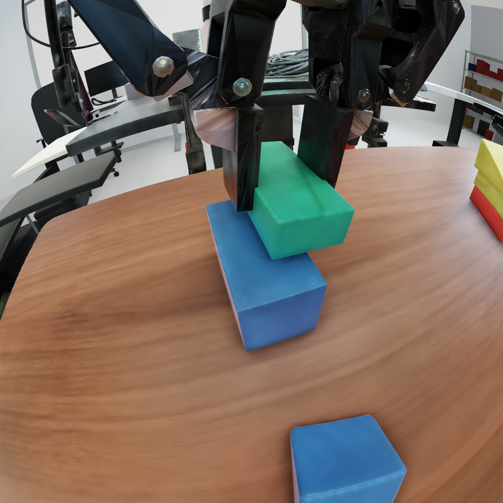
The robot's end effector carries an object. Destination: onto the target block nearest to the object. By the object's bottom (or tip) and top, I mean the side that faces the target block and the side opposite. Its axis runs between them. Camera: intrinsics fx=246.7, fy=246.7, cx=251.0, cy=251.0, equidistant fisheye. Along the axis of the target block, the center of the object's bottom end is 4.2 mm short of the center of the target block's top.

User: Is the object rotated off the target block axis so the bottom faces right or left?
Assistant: Left
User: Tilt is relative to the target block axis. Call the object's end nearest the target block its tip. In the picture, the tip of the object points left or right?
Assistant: left
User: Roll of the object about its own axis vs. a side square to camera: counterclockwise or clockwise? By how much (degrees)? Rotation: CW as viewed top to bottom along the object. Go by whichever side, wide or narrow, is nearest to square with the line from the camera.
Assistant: Counterclockwise, 26 degrees
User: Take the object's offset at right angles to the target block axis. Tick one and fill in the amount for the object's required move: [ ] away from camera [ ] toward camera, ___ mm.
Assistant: Toward camera, 16 mm
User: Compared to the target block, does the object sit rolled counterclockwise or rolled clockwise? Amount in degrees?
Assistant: Counterclockwise, 1 degree
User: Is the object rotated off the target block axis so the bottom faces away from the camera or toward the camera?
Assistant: Away
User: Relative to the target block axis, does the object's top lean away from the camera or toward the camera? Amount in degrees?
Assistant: Toward, 2 degrees
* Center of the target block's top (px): (254, 236)
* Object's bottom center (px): (276, 202)
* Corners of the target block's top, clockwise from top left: (204, 204), (265, 191), (329, 284), (236, 313)
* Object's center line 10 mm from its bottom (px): (278, 180)
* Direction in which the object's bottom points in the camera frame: [-0.03, 0.70, 0.71]
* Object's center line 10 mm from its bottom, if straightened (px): (275, 180)
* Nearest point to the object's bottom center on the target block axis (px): (254, 227)
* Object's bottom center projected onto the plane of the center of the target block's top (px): (276, 210)
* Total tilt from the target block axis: 6 degrees
